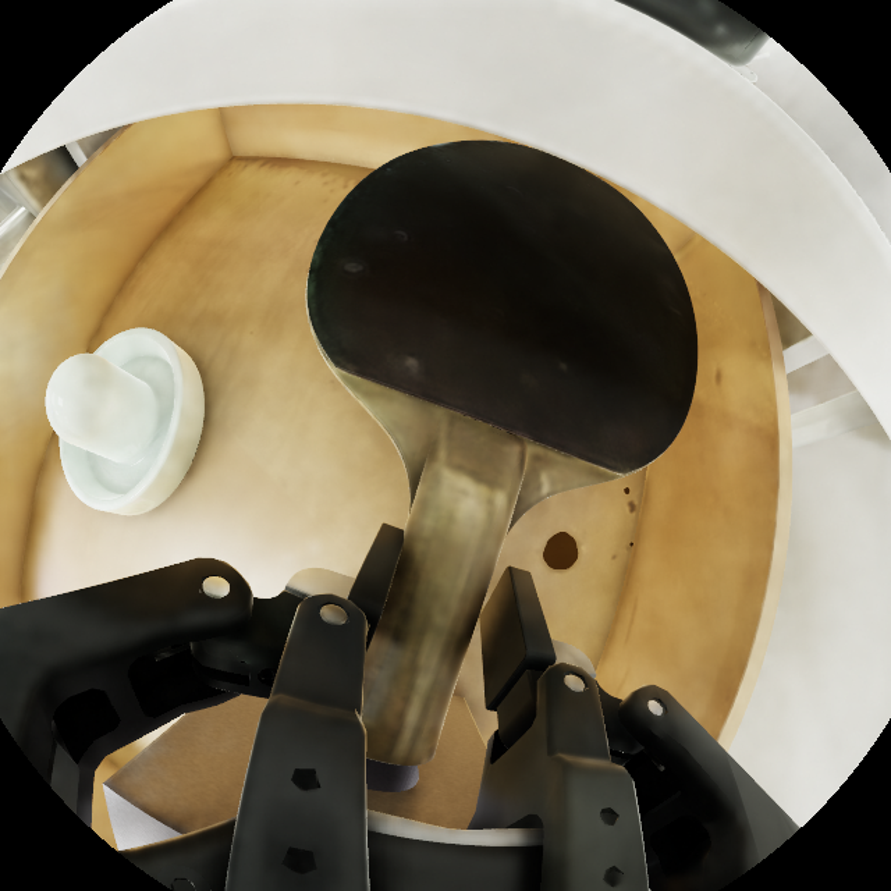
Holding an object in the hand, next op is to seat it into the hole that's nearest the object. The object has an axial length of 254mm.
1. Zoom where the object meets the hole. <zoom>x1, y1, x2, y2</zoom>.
<zoom>100, 370, 620, 890</zoom>
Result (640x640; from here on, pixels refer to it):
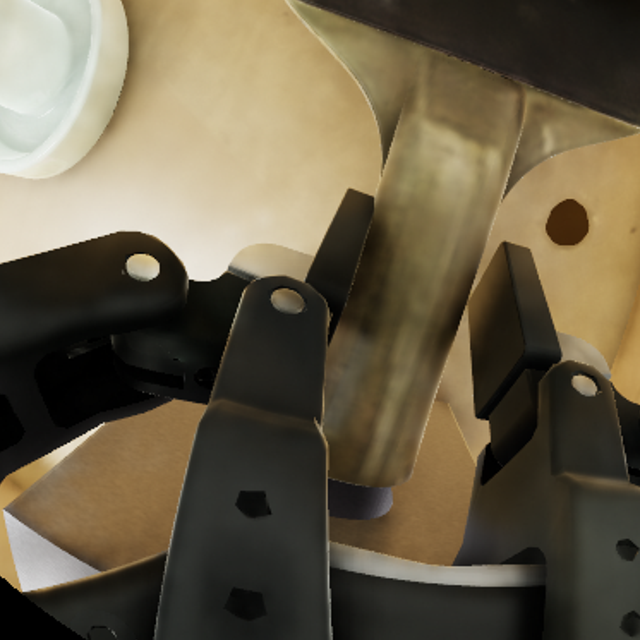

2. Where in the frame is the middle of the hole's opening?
(323, 479)

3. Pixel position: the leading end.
(343, 455)

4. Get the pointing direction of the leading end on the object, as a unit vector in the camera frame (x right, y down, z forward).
[-0.32, 0.92, -0.24]

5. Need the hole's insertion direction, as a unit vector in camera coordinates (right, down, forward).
[-0.28, 0.93, -0.25]

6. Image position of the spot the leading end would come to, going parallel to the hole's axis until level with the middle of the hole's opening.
(335, 478)

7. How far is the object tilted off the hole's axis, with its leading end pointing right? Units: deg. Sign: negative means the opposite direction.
-2

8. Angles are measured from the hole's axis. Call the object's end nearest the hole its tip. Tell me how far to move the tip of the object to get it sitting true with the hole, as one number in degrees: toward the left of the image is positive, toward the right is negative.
-2°

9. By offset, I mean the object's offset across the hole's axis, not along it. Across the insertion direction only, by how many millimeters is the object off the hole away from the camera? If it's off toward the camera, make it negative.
+2 mm

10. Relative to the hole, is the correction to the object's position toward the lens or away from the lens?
Toward the lens
